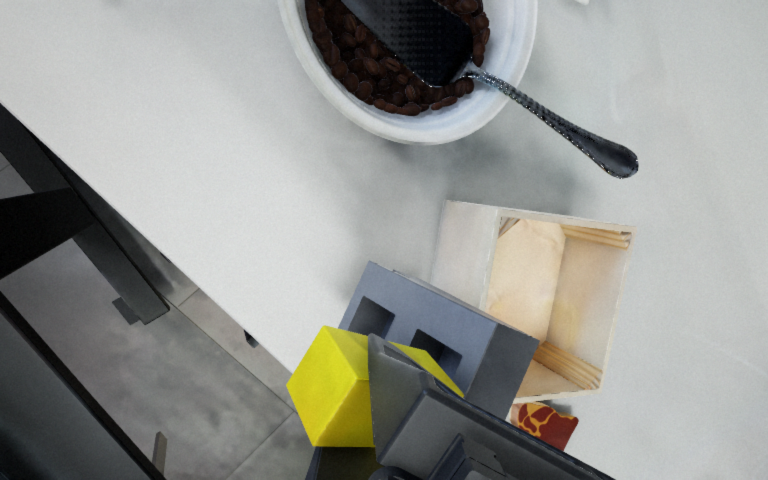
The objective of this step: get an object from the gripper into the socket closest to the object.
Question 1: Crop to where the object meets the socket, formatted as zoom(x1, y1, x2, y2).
zoom(290, 200, 570, 480)
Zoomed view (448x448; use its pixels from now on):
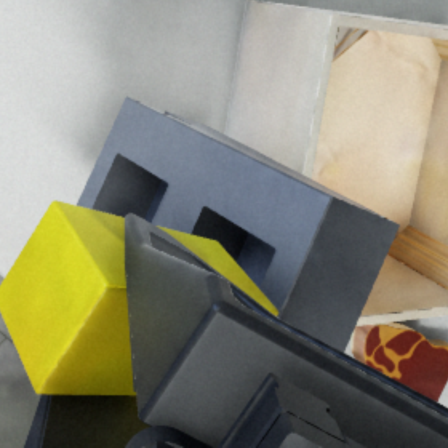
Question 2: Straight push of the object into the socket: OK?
No. Twist the object 13° counterclockwise, as seen from its back end. Shift the object 11.0 mm up in the image and 6.4 mm away from the camera. Then push it straight in.
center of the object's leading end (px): (219, 315)
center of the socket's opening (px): (216, 273)
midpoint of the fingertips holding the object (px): (118, 272)
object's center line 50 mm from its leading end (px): (80, 297)
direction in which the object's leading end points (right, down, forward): [0.70, 0.32, 0.64]
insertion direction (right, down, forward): [0.68, 0.34, 0.64]
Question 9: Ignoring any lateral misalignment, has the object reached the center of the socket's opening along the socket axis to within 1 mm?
no
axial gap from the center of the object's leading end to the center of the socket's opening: 4.3 mm
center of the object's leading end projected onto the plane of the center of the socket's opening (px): (228, 316)
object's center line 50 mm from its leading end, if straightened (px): (83, 293)
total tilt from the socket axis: 2°
